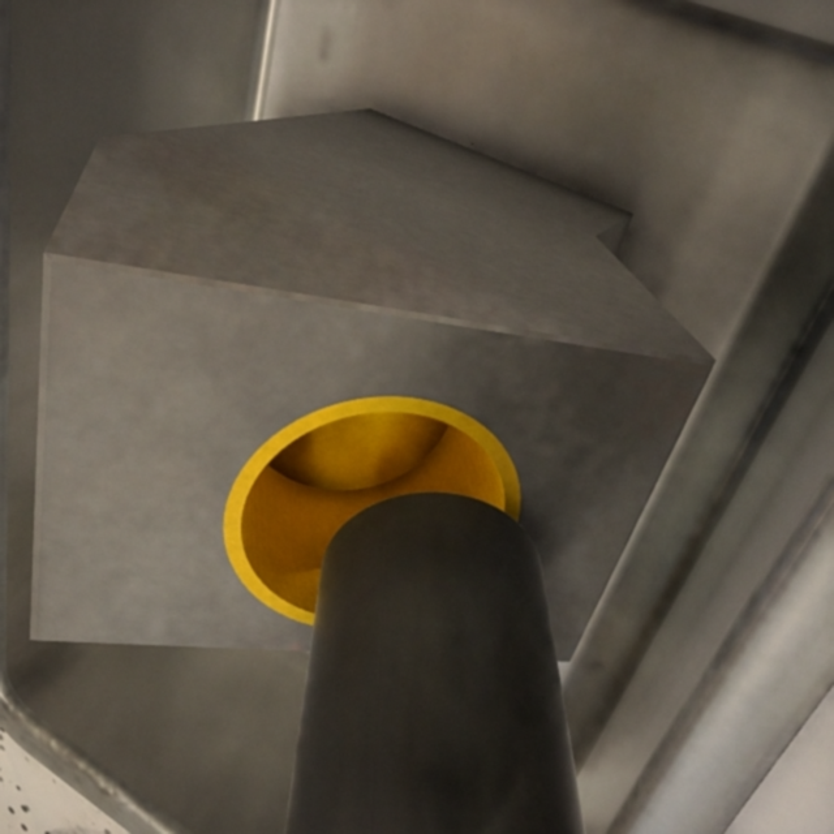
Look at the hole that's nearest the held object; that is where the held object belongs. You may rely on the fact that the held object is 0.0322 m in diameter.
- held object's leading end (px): (431, 573)
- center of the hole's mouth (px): (376, 524)
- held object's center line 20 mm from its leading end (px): (432, 683)
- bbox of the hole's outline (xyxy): [241, 412, 504, 619]
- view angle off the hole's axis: 40.7 degrees
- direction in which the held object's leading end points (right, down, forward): [0.01, -0.55, 0.83]
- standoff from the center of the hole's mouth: 3.1 mm
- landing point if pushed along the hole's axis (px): (427, 559)
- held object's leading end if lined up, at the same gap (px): (379, 538)
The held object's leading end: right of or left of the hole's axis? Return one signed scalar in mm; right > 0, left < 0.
6.0
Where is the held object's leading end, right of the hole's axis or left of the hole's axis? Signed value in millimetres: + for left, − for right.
-6.0
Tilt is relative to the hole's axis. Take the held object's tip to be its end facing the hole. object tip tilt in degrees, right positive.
10.5
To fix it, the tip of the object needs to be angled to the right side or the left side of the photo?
It needs to be angled to the left side.
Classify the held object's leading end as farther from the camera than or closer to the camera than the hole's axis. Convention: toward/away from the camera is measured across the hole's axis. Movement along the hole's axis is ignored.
farther
